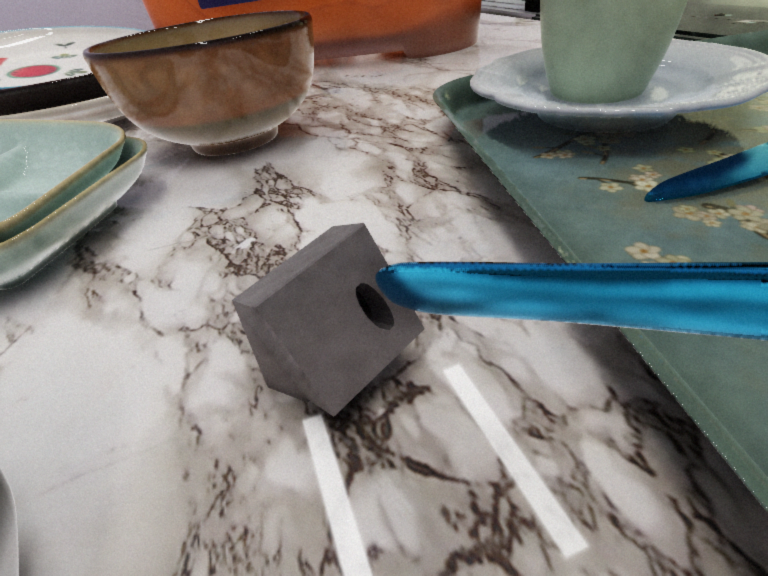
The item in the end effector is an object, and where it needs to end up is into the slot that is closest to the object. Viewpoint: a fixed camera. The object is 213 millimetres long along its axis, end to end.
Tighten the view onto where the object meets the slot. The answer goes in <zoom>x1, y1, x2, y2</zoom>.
<zoom>250, 140, 520, 410</zoom>
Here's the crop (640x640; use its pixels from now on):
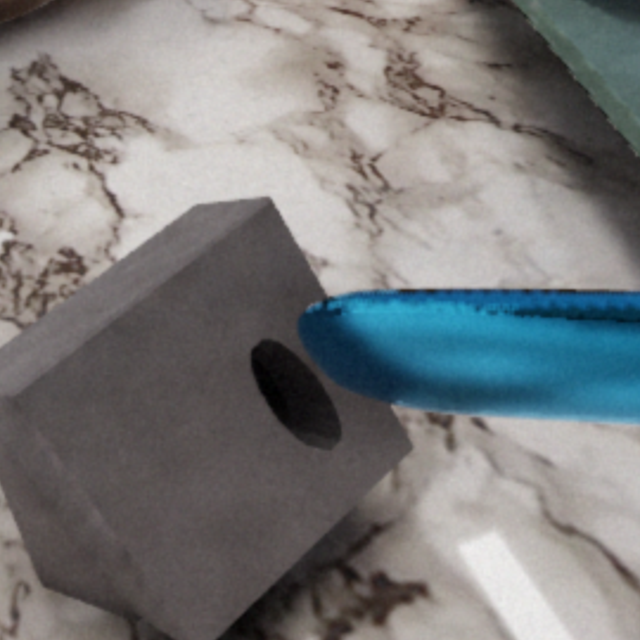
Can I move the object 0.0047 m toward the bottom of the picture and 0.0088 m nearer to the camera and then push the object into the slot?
Not yet. That move goes the wrong way. Shift the object 0.0047 m toward the bottom of the picture and 0.0088 m further from the camera. Then guide it straight in.
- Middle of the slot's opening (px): (297, 396)
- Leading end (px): (312, 348)
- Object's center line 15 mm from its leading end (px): (422, 360)
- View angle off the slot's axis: 32°
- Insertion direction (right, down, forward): [-0.54, -0.07, 0.84]
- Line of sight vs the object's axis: 33°
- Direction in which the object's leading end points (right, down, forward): [-0.55, -0.06, 0.83]
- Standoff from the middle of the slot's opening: 0.0150 m
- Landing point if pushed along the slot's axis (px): (230, 338)
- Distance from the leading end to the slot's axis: 0.0099 m
